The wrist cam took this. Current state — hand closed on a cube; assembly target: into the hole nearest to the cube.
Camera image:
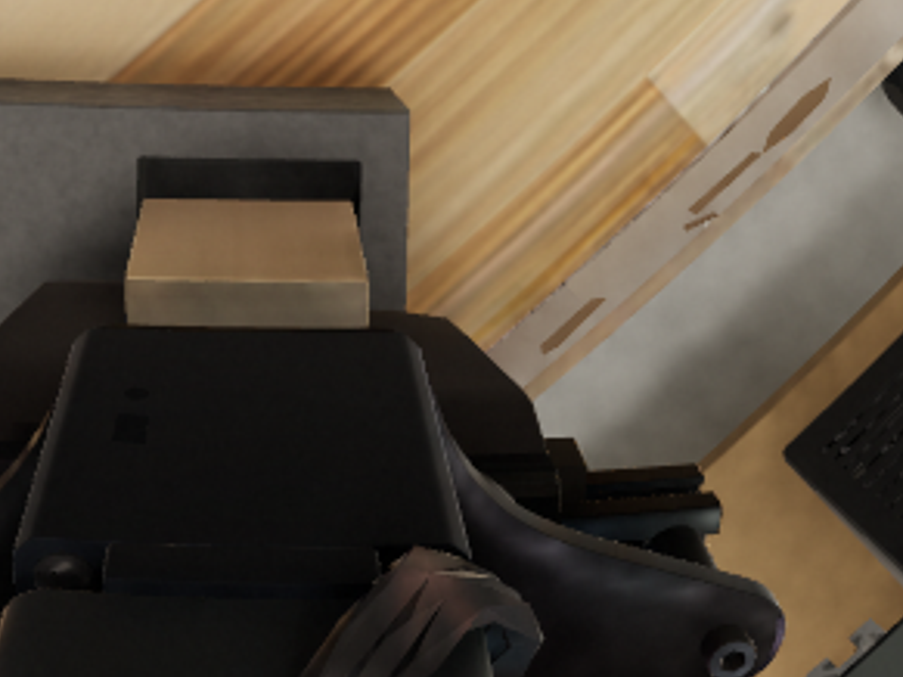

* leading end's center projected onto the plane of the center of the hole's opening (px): (247, 288)
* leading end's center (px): (246, 294)
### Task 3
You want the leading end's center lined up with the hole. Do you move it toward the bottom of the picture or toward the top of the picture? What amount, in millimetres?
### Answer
up, 3.1 mm
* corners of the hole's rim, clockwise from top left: (136, 156), (361, 160), (357, 373), (137, 370)
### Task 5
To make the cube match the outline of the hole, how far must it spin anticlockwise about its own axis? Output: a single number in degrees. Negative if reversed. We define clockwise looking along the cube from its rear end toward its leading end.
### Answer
-0.2
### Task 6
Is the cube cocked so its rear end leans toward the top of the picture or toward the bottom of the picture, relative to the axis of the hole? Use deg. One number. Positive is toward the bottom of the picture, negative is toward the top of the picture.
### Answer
8.5
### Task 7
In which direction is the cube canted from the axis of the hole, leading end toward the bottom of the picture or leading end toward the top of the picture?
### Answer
up
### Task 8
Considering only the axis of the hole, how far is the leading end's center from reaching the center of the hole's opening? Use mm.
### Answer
Unclear when looking along the axis: probably 0 to 8 mm. A side view would settle it.
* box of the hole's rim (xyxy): [136, 156, 361, 373]
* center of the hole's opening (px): (248, 268)
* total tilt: 8.5 degrees
